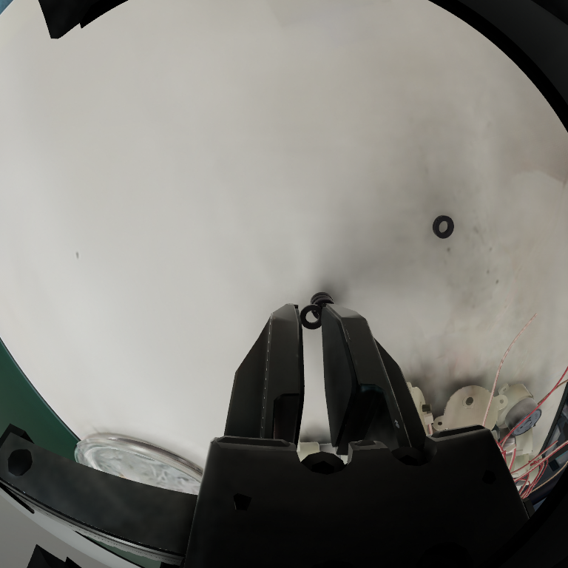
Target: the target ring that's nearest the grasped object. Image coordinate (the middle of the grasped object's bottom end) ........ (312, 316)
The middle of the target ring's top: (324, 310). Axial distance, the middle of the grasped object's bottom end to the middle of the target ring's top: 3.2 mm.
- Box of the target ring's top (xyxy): [312, 299, 336, 321]
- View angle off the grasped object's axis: 14°
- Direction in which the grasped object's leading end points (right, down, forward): [0.02, -0.12, 0.99]
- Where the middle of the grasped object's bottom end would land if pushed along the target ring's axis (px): (311, 312)
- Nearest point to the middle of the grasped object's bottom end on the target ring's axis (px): (325, 314)
